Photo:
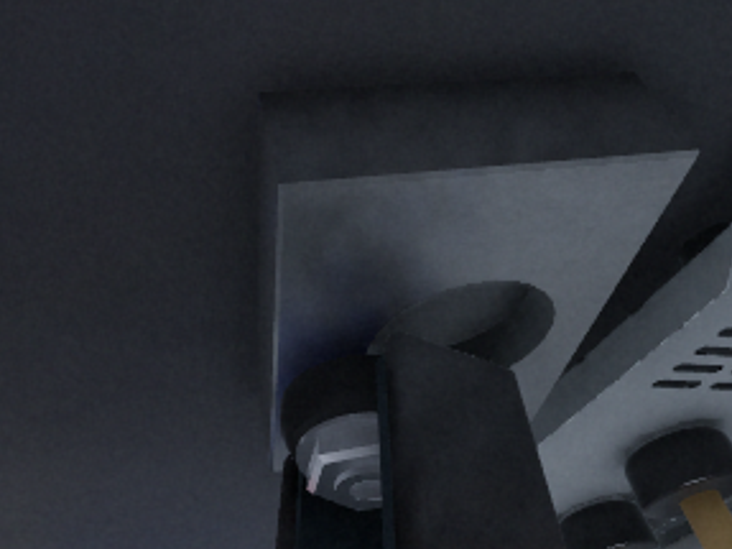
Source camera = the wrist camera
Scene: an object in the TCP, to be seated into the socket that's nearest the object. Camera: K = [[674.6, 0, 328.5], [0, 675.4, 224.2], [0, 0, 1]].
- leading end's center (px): (366, 407)
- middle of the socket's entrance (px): (460, 342)
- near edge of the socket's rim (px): (450, 288)
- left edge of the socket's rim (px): (367, 370)
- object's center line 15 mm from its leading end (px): (371, 490)
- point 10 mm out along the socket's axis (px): (480, 394)
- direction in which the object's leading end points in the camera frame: [-0.01, -0.67, 0.74]
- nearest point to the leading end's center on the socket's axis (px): (468, 363)
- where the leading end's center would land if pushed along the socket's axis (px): (360, 385)
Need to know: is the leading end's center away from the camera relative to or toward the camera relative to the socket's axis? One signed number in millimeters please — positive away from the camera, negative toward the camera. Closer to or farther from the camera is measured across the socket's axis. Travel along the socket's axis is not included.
+4.3
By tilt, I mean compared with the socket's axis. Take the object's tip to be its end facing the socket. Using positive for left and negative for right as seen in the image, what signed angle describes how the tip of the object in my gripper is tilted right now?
-9°
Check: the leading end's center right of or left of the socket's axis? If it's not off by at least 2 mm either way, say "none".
left
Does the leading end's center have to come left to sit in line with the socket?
no
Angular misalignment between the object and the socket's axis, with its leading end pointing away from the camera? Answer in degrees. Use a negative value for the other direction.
+8
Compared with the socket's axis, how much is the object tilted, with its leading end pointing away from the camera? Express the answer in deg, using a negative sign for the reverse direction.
+8
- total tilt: 12 deg
